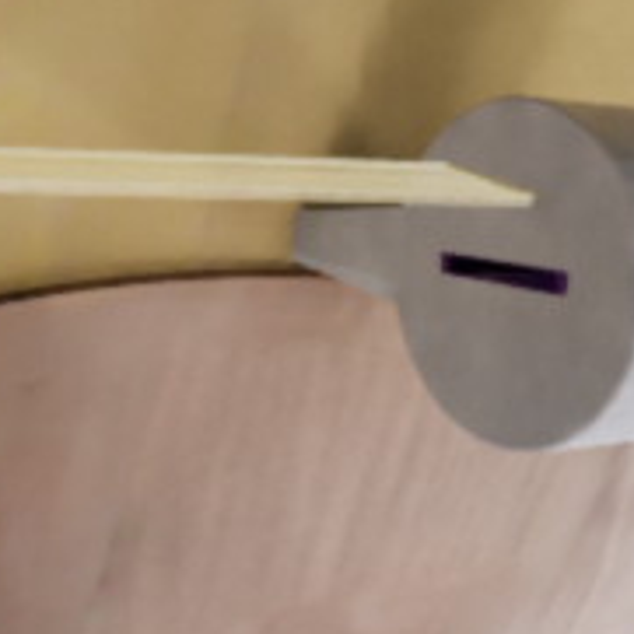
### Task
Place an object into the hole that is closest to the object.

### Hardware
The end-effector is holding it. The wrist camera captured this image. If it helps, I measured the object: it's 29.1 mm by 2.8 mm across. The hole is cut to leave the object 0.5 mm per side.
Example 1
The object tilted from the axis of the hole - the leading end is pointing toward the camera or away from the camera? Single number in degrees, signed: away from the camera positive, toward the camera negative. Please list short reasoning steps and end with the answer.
If it were straight, the object would be seen about 48° from end-on
It's seen about 59° from end-on
Its back end leans 59 - 48 = 11° away from the camera, so its leading end points toward the camera
Answer: -11
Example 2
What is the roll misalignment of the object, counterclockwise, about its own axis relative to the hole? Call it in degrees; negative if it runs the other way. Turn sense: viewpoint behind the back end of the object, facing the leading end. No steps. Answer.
-10
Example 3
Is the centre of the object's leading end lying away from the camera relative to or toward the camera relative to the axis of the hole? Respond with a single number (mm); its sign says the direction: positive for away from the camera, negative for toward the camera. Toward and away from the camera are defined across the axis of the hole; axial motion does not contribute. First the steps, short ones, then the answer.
Leading end at (493,183), hole at (498,272)
Gap along the axis ≈ 3.8 mm
Pushed straight in, it lands at (508,184)
Its miss has a component of 8.9 px toward the camera
Scale that way ≈ 3.67 px/mm
Offset = 8.9 / 3.67 = 2.4 mm
Answer: -2.4
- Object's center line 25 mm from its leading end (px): (373,179)
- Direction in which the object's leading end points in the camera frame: [0.96, 0.02, 0.28]
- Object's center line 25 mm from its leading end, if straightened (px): (386,178)
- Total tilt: 11 deg
